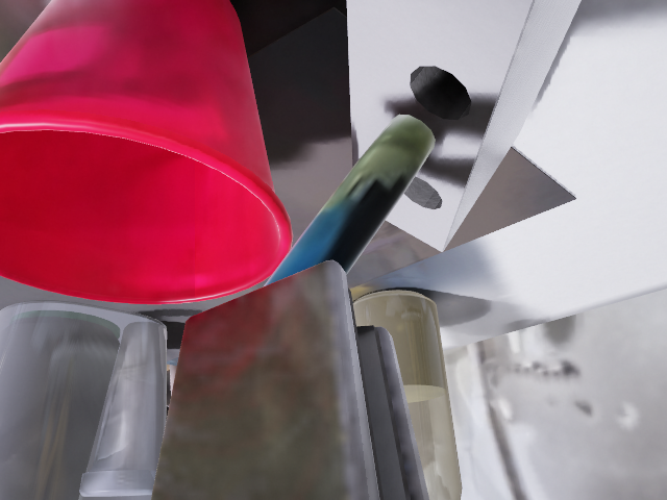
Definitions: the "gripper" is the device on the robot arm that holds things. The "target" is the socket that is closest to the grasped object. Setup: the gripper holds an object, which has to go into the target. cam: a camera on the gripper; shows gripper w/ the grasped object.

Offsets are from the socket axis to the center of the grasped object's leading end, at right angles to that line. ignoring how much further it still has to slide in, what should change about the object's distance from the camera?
make it closer

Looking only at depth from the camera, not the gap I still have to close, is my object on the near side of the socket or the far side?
It's on the far side.
